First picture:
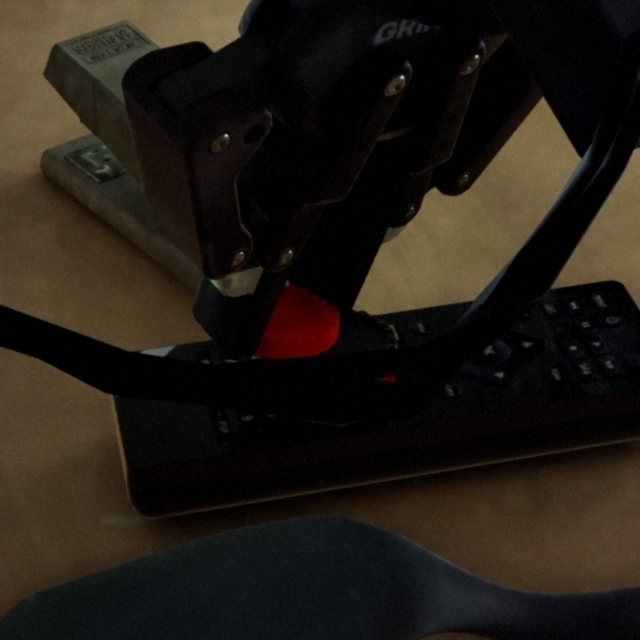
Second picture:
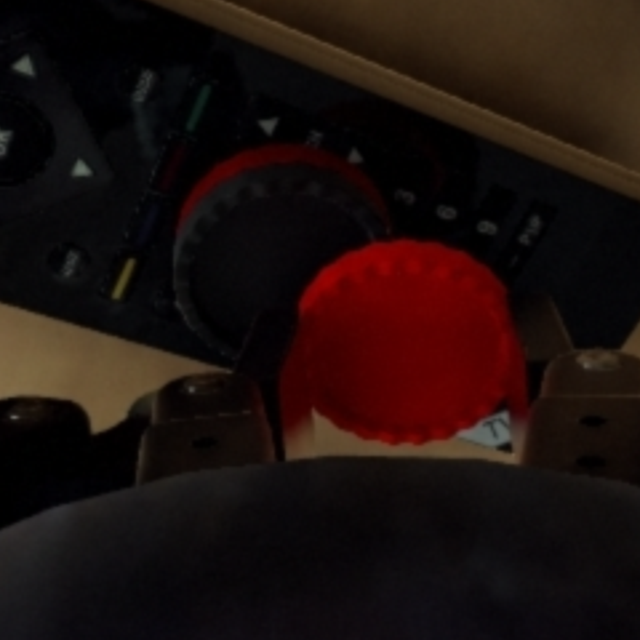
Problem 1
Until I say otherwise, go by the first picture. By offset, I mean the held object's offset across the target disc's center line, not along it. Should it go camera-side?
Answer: No.
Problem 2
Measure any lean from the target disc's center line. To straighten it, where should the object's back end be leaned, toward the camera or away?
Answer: It should be leaned toward the camera.
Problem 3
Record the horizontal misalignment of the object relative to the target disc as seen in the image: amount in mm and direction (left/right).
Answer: 16.7 mm left
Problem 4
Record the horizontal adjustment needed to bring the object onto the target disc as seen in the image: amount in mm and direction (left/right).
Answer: 16.7 mm right
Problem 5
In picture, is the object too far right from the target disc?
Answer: No
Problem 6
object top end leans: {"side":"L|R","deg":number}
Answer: {"side":"R","deg":6}
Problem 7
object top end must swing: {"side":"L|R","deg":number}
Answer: {"side":"L","deg":6}
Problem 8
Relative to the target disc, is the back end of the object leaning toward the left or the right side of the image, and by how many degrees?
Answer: Toward the right side, 6 degrees
